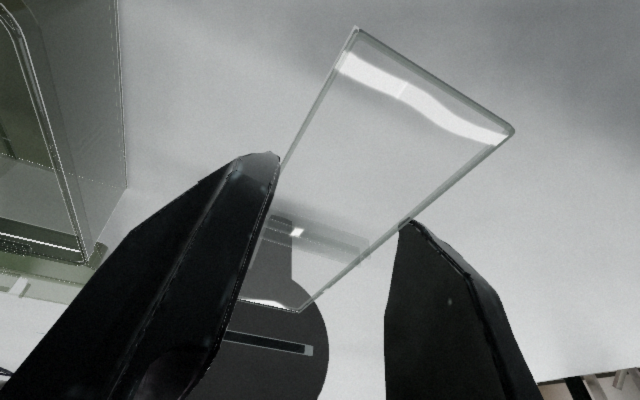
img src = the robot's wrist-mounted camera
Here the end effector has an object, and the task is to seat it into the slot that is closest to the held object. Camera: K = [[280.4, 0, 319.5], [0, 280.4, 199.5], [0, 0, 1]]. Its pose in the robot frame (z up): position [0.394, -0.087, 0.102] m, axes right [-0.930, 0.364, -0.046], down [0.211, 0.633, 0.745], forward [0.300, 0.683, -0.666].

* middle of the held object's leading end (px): [256, 302]
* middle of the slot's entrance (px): [260, 341]
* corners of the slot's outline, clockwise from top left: [212, 328], [305, 345], [304, 353], [209, 337]
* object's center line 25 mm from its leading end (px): [278, 278]
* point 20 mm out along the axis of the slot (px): [275, 329]
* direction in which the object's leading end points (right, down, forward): [-0.47, 0.61, 0.64]
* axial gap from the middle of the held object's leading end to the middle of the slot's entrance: 7.7 mm
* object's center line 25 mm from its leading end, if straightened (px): [275, 280]
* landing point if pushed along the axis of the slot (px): [252, 308]
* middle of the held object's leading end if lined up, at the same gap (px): [265, 337]

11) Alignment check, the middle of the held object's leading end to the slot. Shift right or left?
right

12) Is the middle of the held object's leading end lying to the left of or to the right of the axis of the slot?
left

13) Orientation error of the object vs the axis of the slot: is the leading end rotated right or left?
left

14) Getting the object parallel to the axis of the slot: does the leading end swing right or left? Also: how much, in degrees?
2 deg right

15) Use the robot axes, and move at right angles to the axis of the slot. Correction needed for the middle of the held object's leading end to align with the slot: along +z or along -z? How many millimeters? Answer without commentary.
12.9 mm +z

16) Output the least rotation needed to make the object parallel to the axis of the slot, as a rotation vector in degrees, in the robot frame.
[-2, 2, 2]

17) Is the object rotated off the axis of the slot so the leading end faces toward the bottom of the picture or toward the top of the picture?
down

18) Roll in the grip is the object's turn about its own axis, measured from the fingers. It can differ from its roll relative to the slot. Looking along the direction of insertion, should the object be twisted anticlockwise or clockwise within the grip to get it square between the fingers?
clockwise

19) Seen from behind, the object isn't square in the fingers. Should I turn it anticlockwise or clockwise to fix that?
clockwise

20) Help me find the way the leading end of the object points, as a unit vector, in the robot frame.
[0.76, 0.65, 0.05]

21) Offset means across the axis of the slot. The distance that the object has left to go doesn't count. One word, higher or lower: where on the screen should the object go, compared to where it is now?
lower

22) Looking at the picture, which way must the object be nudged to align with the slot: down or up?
Down
